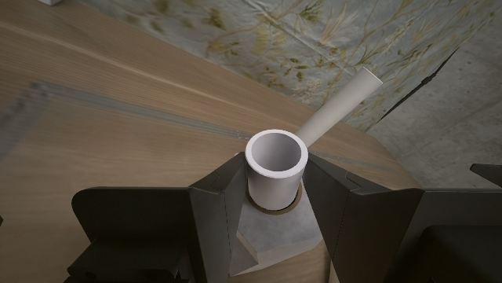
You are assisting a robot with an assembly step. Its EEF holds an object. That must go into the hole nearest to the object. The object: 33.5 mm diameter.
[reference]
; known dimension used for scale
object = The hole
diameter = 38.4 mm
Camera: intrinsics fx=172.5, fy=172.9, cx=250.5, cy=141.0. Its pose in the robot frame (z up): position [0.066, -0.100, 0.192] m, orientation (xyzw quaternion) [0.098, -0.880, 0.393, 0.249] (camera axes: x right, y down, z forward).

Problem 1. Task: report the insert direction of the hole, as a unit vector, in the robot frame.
[-0.57, -0.09, -0.82]
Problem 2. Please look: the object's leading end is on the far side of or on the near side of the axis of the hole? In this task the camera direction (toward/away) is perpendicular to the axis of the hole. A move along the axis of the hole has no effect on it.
Near side
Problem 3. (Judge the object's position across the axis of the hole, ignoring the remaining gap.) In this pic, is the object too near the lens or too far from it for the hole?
Too near
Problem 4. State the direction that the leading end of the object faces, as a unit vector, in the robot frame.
[-0.55, -0.09, -0.83]
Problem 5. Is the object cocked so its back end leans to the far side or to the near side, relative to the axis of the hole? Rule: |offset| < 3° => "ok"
ok
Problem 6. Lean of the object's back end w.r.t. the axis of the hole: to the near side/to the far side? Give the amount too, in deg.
Far side, 0.3°
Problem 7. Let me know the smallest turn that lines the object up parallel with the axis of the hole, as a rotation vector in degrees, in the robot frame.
[0, 1, 0]
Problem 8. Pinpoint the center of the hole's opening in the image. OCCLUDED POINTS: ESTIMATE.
[273, 185]
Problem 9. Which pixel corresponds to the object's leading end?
[272, 186]
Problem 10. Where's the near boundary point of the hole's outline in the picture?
[271, 210]
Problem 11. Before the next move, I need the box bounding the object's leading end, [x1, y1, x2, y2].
[248, 166, 296, 210]
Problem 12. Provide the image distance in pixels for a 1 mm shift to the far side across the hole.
1.2
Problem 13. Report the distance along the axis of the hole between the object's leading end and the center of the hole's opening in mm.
9.5 mm
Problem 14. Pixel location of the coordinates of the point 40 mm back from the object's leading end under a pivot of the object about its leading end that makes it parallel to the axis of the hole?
[274, 151]
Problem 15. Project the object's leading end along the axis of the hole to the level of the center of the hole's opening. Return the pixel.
[271, 192]
